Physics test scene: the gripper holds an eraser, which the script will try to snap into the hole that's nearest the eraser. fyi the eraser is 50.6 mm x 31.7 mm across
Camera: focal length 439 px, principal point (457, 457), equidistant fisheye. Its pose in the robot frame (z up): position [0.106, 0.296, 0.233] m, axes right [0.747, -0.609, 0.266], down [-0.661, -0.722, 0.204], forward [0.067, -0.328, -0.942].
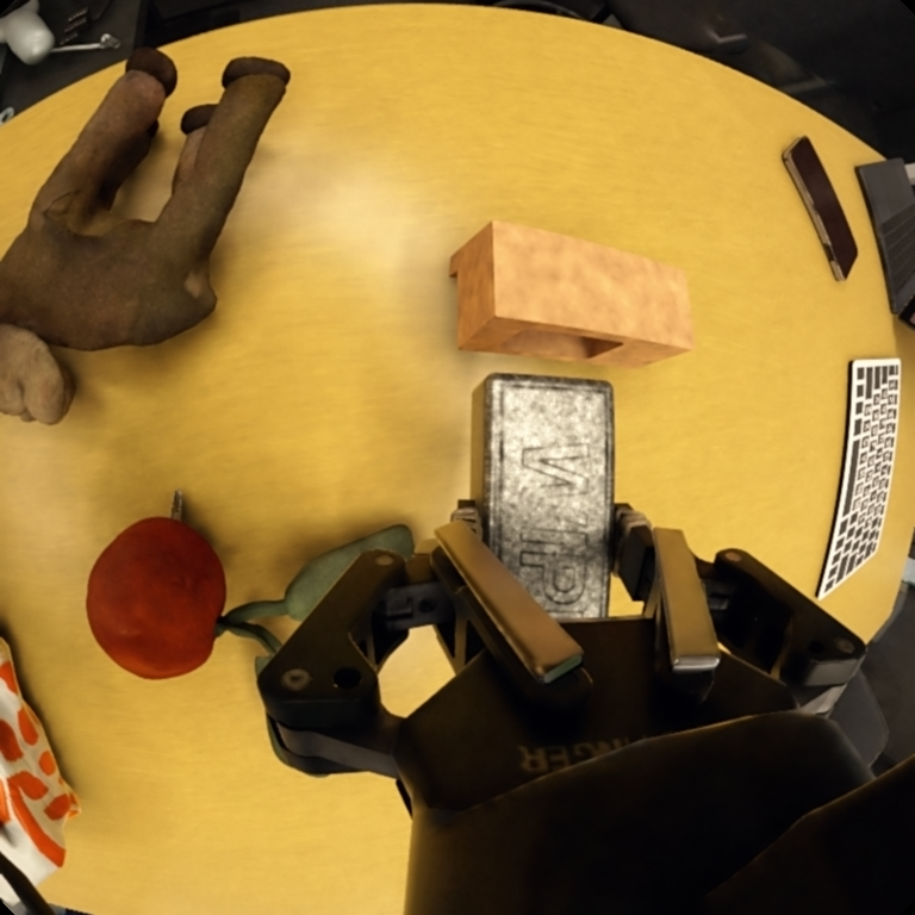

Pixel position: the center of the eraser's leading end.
(540, 382)
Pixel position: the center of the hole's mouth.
(560, 345)
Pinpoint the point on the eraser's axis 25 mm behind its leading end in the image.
(541, 446)
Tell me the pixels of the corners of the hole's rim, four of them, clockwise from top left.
(494, 349), (524, 327), (627, 343), (588, 359)
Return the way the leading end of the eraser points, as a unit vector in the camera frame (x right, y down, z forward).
[0.01, -1.00, 0.04]
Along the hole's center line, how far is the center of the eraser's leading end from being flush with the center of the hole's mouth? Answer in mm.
23.5 mm
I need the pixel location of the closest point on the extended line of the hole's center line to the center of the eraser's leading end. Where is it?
(562, 395)
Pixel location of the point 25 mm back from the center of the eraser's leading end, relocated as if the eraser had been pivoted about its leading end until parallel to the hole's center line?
(541, 446)
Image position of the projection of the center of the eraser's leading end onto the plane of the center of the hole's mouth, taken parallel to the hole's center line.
(538, 324)
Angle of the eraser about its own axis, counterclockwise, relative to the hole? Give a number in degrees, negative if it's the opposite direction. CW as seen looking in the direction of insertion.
8
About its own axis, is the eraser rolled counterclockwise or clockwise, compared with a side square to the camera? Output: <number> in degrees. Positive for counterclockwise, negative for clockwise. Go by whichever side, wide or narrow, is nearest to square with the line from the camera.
-19
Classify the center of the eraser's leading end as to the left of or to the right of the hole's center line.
Left
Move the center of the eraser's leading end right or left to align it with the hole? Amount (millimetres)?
9.1 mm right
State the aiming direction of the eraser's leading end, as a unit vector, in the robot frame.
[0.67, 0.70, -0.24]
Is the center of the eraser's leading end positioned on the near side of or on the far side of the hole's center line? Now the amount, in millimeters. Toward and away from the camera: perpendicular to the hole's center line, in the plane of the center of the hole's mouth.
30.4 mm to the near side
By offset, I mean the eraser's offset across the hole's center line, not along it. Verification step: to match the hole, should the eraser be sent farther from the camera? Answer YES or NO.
YES
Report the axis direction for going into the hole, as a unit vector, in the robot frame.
[0.66, 0.71, -0.24]
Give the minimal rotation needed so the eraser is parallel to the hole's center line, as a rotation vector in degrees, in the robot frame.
[0, 0, 1]
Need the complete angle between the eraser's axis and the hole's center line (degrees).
1
